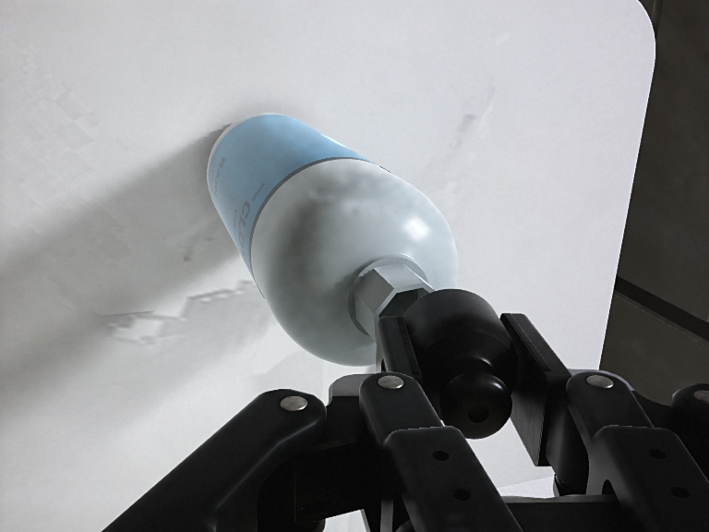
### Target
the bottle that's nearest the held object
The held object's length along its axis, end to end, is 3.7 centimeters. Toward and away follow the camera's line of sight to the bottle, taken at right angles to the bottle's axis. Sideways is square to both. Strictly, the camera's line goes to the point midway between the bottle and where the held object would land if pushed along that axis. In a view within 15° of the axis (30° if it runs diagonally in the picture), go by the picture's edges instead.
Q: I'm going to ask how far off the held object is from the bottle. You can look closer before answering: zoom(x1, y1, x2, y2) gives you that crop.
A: zoom(360, 170, 670, 480)
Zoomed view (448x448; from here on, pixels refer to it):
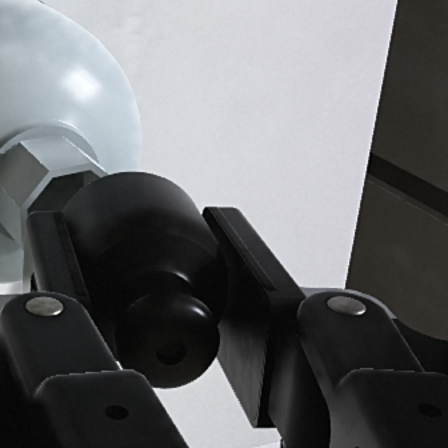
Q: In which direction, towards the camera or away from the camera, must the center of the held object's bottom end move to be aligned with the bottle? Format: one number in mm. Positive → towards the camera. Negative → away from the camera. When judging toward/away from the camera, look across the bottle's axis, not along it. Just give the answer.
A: +5
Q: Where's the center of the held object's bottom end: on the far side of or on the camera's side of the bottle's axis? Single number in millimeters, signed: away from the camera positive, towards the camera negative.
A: +5
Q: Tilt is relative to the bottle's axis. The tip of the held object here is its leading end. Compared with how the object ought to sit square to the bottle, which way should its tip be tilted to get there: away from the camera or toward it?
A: Toward it
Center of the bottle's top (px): x=73, y=217
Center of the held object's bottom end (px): x=126, y=238
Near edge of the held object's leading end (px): x=78, y=186
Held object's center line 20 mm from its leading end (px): x=148, y=294
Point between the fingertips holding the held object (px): x=127, y=257
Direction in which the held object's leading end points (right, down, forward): [-0.05, -0.36, 0.93]
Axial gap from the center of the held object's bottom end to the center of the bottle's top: 9 mm
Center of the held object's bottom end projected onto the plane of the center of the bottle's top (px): x=105, y=218
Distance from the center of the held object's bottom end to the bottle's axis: 7 mm
